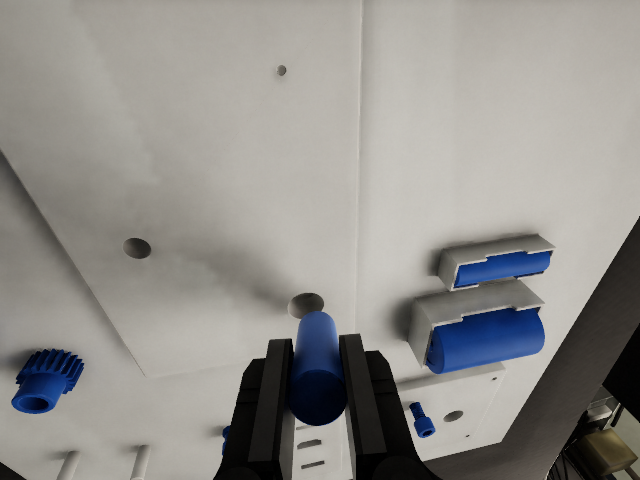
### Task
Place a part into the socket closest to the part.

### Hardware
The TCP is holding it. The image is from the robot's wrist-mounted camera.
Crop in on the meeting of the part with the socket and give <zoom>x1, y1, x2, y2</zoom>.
<zoom>130, 200, 410, 480</zoom>
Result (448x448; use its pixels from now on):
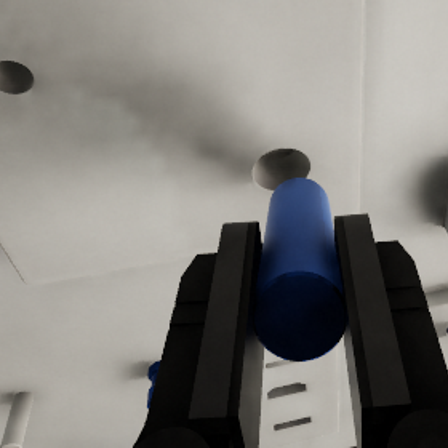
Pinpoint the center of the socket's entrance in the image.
(281, 170)
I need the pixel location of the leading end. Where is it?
(299, 206)
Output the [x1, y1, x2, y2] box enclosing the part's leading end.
[269, 177, 329, 235]
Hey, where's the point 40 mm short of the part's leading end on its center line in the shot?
(299, 288)
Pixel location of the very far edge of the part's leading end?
(303, 235)
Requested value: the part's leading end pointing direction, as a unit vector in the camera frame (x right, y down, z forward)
[-0.01, -0.09, 1.00]
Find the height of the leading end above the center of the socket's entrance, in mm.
14.0 mm
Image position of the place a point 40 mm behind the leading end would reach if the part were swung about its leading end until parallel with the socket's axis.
(334, 362)
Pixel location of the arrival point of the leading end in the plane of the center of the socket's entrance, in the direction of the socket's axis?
(290, 168)
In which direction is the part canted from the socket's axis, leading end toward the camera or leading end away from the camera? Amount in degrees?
Away, 29°
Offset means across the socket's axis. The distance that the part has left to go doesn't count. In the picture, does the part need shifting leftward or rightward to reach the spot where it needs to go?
It needs shifting leftward.
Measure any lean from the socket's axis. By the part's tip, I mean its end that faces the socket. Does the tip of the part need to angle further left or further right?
Further left
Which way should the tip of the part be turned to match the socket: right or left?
Left
